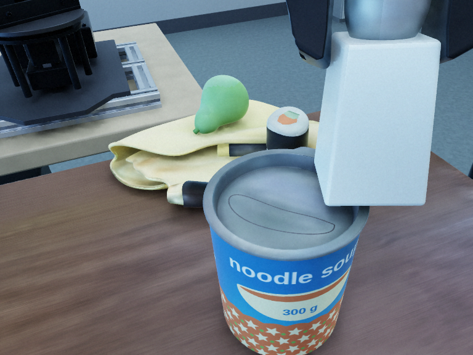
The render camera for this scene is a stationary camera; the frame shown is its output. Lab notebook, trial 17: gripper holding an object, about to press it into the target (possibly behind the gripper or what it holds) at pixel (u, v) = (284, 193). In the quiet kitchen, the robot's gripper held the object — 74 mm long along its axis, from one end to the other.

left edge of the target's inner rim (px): (215, 185)
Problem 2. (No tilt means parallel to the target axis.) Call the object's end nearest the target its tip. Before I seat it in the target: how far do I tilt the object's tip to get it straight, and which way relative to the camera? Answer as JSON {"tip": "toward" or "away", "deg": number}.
{"tip": "away", "deg": 9.6}
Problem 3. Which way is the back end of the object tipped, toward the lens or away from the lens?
Away from the lens
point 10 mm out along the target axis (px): (285, 174)
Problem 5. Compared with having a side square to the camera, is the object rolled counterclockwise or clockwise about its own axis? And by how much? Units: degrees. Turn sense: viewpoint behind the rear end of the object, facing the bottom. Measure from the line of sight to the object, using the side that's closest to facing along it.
15.8 degrees counterclockwise
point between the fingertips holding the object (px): (375, 74)
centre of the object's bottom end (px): (363, 182)
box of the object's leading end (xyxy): [313, 161, 426, 207]
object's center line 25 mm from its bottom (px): (370, 122)
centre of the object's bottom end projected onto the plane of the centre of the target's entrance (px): (361, 190)
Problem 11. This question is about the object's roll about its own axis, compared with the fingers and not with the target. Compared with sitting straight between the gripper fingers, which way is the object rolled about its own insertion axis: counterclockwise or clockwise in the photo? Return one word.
counterclockwise
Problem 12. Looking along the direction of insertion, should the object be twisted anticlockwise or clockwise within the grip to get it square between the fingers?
clockwise
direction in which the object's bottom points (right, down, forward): [0.05, 0.88, 0.47]
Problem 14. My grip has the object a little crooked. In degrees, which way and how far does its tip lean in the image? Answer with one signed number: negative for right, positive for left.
-2.3°
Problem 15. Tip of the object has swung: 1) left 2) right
2
